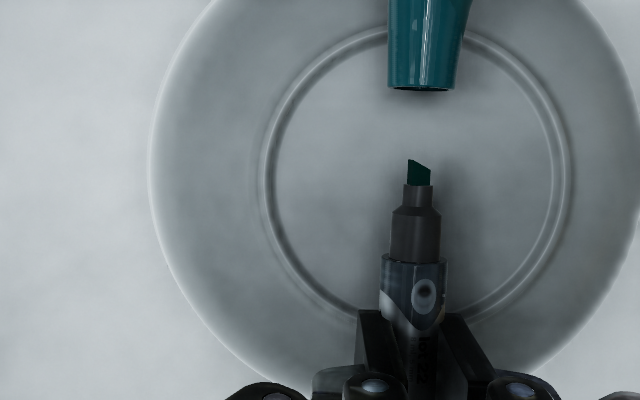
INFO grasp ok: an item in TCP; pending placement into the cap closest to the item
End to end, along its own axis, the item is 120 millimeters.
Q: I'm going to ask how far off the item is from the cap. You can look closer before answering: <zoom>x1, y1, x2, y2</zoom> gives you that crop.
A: <zoom>300, 60, 560, 320</zoom>
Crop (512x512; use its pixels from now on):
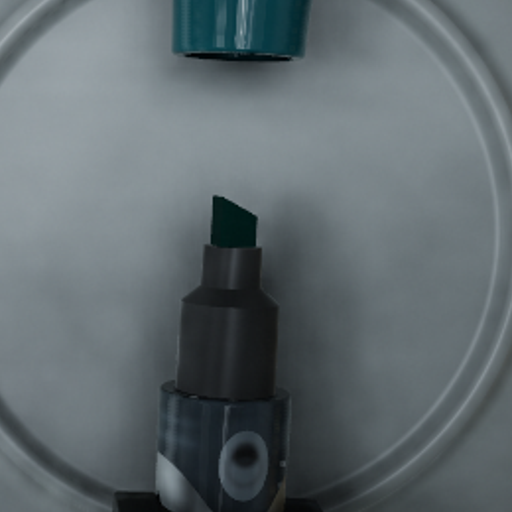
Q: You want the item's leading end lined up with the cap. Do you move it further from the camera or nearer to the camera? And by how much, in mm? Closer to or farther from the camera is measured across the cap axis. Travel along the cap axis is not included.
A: Unclear from this view: probably between 4.0 mm nearer and 12.0 mm further. A closer look or another angle would help.
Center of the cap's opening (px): x=237, y=57
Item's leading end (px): x=229, y=196
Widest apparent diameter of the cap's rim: 111 px
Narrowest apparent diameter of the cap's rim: 8 px
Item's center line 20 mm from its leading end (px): x=220, y=356
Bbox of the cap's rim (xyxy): [182, 52, 293, 61]
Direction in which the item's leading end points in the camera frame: [0.04, -0.99, -0.10]
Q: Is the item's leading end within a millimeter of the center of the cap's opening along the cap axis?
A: No
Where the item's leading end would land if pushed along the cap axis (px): x=238, y=56
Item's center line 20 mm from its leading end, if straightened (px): x=219, y=356
